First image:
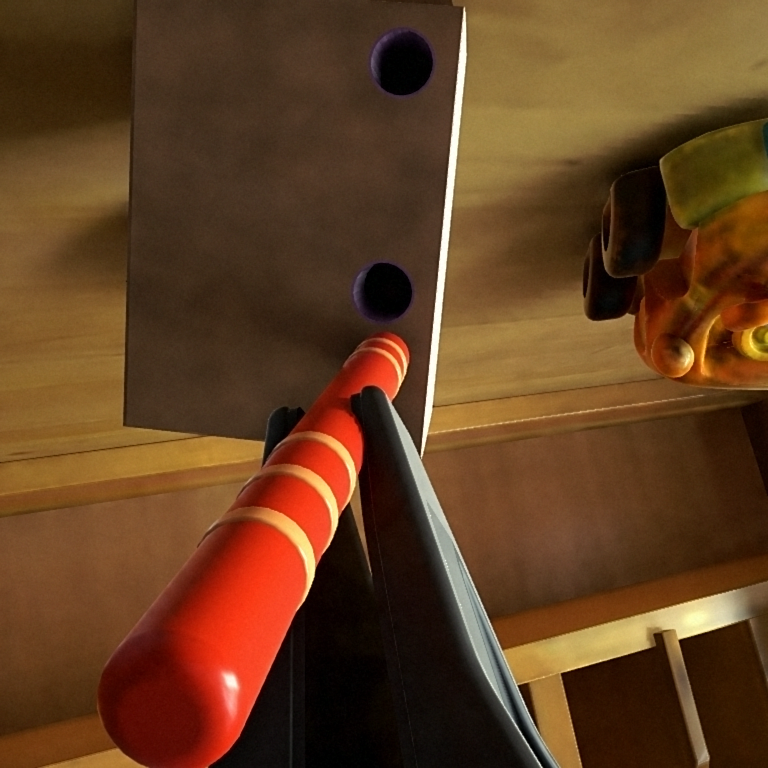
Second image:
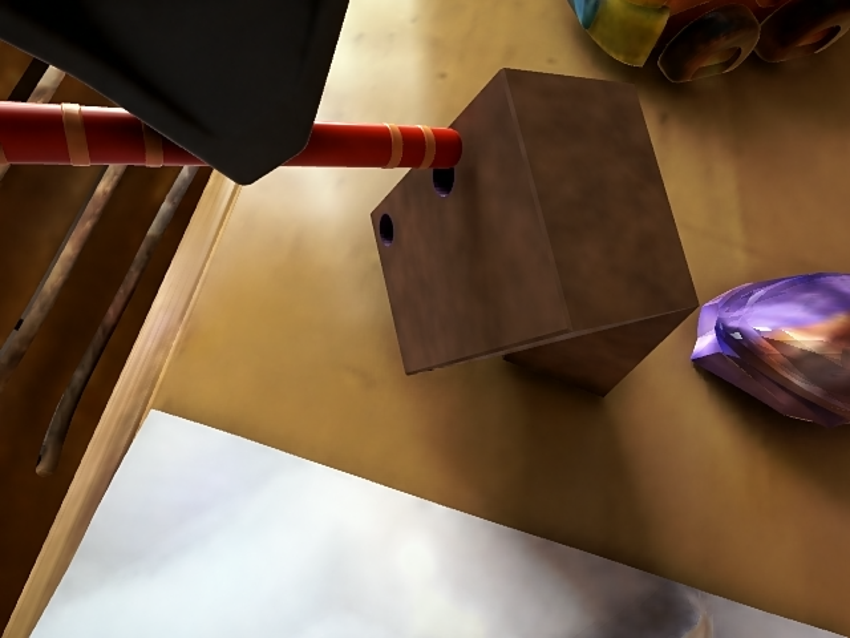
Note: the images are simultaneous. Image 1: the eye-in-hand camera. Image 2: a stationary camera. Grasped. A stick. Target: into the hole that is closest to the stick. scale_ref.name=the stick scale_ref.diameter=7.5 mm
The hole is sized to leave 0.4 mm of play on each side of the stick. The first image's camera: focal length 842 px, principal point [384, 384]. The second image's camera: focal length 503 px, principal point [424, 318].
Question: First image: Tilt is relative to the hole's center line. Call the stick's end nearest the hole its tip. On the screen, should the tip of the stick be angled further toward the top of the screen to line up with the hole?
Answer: No

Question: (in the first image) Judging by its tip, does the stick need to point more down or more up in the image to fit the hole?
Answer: down

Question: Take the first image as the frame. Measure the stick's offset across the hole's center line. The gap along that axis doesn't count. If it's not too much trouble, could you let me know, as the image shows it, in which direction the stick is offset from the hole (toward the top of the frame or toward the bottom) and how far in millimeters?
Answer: Toward the bottom of the frame, 8.8 mm

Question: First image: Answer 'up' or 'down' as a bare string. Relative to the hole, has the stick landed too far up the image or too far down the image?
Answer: down

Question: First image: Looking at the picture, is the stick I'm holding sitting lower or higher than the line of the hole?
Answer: lower
